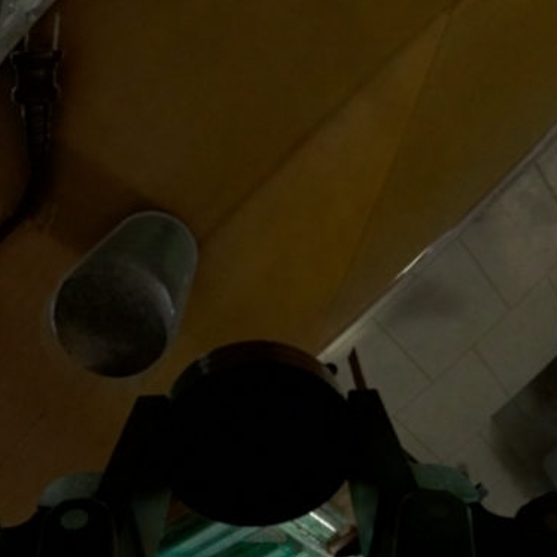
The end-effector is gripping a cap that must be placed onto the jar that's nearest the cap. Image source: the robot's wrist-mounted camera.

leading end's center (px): [255, 425]
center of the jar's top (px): [108, 326]
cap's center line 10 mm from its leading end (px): [258, 449]
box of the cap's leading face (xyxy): [162, 339, 345, 495]
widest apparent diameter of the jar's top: 119 px
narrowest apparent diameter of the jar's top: 104 px
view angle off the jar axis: 29°
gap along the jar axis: 35.5 mm
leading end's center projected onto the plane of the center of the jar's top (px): [251, 356]

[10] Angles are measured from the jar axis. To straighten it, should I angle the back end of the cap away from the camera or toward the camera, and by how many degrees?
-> Away from the camera, 5 degrees

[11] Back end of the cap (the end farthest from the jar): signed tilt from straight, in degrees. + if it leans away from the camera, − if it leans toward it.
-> -5°
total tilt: 5°
